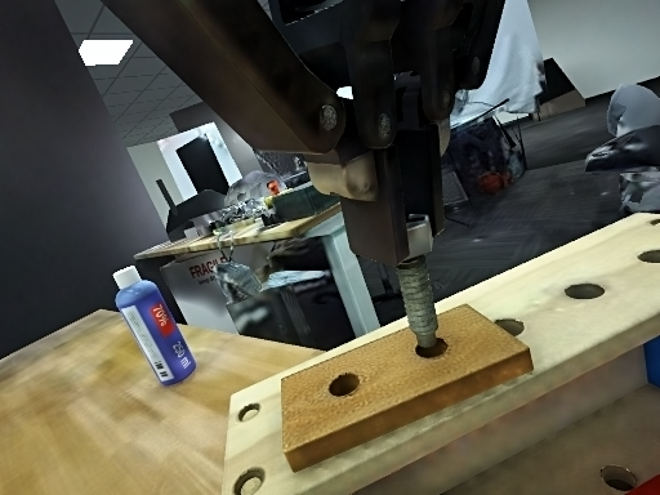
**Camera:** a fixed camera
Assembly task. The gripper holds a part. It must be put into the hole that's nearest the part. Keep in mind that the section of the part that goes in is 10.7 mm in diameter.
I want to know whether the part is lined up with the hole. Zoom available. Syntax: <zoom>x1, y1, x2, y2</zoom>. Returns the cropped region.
<zoom>340, 240, 500, 400</zoom>
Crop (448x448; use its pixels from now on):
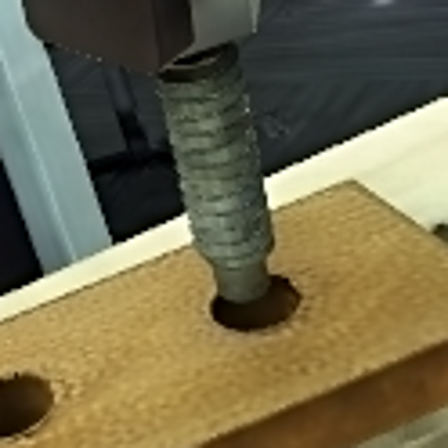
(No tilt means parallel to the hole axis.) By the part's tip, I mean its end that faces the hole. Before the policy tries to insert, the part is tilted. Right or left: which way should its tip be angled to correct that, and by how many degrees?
Right, 4 degrees
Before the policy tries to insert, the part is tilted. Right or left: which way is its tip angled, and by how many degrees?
Left, 4 degrees
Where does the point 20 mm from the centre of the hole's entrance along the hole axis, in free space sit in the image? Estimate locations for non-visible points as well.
(215, 176)
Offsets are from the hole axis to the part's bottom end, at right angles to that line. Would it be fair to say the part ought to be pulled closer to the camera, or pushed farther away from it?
pulled
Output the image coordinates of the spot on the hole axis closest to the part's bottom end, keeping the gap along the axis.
(251, 292)
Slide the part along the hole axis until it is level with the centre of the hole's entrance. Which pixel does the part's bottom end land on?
(246, 296)
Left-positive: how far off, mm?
0.9 mm
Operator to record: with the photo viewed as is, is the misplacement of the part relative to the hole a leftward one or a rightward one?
Leftward
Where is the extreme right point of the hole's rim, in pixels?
(298, 290)
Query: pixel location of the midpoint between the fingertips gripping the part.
(161, 4)
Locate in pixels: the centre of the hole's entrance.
(254, 301)
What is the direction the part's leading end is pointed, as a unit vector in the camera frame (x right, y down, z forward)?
[0.27, 0.90, 0.35]
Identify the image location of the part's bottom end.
(243, 287)
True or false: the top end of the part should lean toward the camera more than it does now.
False
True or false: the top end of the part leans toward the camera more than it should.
True
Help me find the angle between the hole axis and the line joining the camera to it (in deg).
56°
